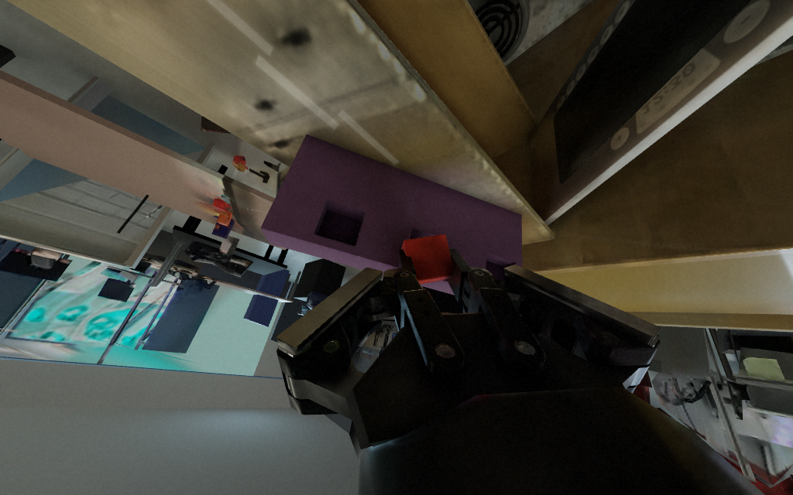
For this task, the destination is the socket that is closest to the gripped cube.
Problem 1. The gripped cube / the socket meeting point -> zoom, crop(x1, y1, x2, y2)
crop(330, 200, 470, 340)
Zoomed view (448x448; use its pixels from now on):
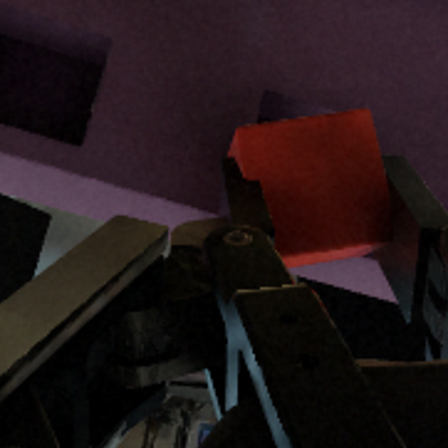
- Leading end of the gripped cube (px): [293, 207]
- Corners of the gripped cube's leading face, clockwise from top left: [224, 159], [339, 142], [365, 256], [245, 276]
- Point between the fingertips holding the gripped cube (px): [308, 193]
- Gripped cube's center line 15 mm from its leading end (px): [305, 195]
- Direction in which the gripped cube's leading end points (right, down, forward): [-0.06, 0.26, 0.96]
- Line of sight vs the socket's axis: 31°
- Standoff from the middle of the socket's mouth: 7 mm
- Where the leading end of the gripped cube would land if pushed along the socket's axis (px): [283, 213]
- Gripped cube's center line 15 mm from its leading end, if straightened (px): [318, 190]
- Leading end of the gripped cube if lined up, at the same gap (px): [319, 149]
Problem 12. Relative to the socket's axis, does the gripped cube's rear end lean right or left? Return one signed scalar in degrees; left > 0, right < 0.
+13
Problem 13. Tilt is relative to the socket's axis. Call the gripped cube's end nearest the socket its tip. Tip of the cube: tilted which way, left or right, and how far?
13° to the right
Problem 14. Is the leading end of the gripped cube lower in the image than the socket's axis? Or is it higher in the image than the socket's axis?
Lower
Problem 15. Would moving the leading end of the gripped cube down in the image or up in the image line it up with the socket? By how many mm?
16 mm up
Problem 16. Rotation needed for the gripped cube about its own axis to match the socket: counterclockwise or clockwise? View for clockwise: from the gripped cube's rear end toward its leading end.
Clockwise
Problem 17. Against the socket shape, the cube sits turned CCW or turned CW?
CCW
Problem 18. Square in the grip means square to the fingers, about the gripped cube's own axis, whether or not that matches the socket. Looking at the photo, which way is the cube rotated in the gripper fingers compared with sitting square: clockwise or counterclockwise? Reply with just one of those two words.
counterclockwise
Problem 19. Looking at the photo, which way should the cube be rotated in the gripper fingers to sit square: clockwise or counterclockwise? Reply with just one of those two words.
clockwise
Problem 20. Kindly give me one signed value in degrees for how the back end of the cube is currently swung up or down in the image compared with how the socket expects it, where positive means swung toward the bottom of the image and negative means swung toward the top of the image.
+5°
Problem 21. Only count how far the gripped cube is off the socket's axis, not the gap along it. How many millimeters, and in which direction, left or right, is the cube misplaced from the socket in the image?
8 mm, left
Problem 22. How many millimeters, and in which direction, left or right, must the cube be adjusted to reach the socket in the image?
8 mm, right
